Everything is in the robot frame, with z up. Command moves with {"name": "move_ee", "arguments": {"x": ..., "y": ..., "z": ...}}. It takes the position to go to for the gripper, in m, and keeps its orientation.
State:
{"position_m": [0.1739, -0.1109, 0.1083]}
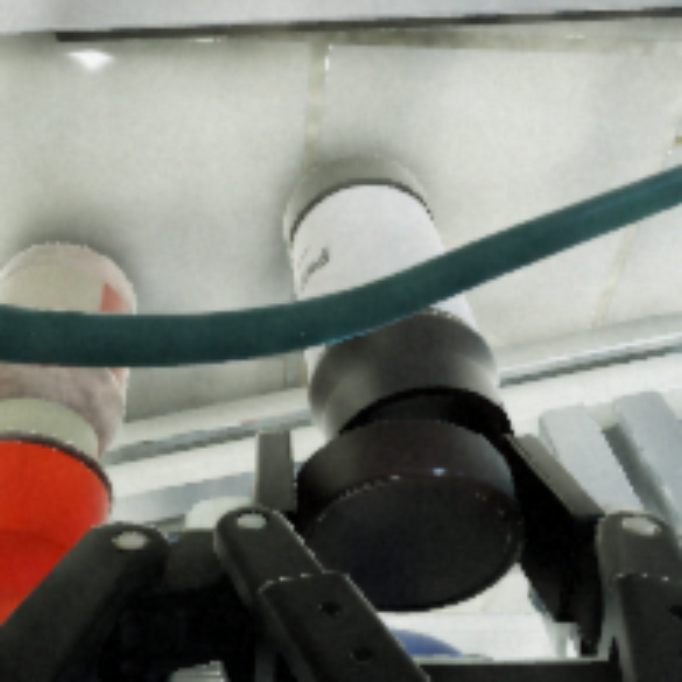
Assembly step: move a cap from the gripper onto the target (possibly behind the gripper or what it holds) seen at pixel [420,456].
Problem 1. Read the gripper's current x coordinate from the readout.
0.1739

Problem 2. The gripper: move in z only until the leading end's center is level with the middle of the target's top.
{"name": "move_ee", "arguments": {"x": 0.1739, "y": -0.1109, "z": 0.0989}}
